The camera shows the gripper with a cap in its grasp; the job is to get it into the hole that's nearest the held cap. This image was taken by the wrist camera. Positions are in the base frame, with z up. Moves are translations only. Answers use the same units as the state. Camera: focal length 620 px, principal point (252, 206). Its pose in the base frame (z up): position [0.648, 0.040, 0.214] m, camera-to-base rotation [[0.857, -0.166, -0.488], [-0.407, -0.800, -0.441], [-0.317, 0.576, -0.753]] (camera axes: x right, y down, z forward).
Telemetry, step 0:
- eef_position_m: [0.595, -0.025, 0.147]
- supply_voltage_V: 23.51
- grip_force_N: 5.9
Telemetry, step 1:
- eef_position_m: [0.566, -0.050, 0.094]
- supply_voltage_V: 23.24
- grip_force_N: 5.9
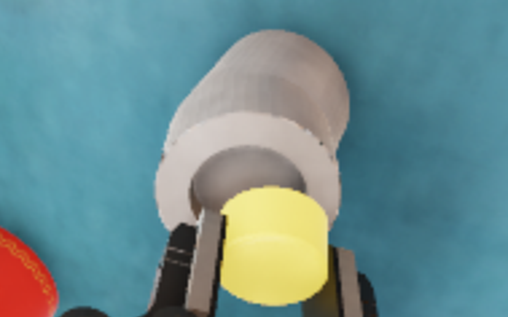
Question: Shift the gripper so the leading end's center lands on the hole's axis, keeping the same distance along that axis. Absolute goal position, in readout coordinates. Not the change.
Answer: [0.559, -0.049, 0.096]

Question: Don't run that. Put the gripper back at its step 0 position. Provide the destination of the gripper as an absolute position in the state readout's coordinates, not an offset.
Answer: [0.595, -0.025, 0.147]

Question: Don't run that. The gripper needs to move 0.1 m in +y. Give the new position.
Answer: [0.566, 0.050, 0.094]
